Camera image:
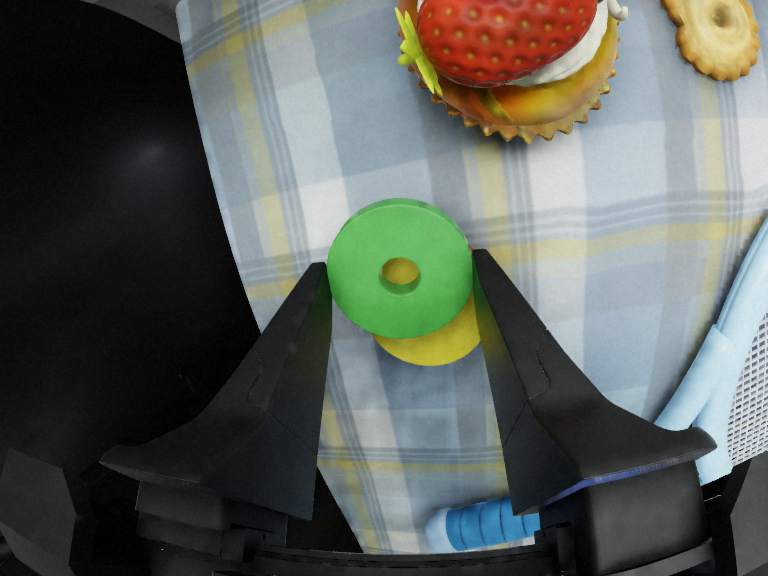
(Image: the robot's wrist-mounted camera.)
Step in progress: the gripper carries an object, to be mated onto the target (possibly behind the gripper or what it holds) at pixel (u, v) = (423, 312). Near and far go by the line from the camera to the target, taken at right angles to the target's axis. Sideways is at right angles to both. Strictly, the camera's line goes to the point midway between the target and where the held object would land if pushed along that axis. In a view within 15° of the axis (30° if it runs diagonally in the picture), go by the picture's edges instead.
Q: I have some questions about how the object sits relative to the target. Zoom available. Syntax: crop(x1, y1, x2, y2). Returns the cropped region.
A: crop(160, 90, 570, 500)
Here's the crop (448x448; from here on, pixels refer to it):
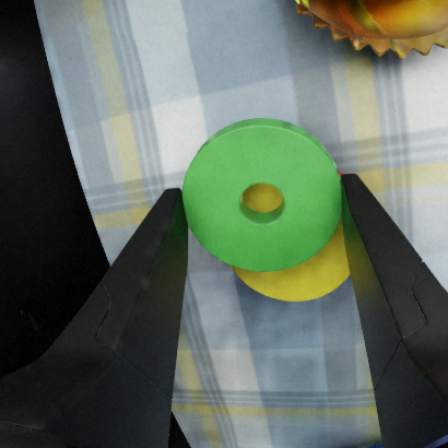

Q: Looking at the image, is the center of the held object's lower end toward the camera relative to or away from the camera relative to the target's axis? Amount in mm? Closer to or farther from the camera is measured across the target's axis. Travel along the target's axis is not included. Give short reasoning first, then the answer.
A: Leading end at (263, 192), target at (288, 243)
Gap along the axis ≈ 4.6 mm
Pushed straight on, it lands at (266, 187)
Its miss has a component of 40.7 px toward the camera
Scale that way ≈ 3.01 px/mm
Offset = 40.7 / 3.01 = 13.5 mm
Answer: Toward, 13.5 mm

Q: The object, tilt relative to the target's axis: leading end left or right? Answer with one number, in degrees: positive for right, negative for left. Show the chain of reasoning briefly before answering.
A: Leading end at (263, 192)
10 mm back along its center line: (261, 207)
If it were straight, that would be at (255, 205)
The difference has a component of 7.0 px right
At about 3.79 px/mm, that's 7.0 / 3.79 = 1.8 mm
Its rear end leans asin(1.8 / 10) = 10° that way, so its leading end points left
Answer: -10
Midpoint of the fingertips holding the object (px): (256, 193)
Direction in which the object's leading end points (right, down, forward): [0.08, -0.45, 0.89]
